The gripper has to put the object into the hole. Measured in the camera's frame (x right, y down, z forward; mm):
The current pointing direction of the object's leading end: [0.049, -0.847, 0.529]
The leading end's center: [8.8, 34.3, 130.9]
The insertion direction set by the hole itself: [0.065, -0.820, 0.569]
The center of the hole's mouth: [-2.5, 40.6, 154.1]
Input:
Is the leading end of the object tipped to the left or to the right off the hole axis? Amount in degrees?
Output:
1° left
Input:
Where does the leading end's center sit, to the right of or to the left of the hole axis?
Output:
right
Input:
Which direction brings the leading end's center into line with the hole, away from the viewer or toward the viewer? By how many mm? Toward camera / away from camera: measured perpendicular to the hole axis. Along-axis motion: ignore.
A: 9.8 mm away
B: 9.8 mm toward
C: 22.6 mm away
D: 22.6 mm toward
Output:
C
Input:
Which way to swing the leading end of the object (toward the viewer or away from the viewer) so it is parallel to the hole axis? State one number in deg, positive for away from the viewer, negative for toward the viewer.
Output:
3
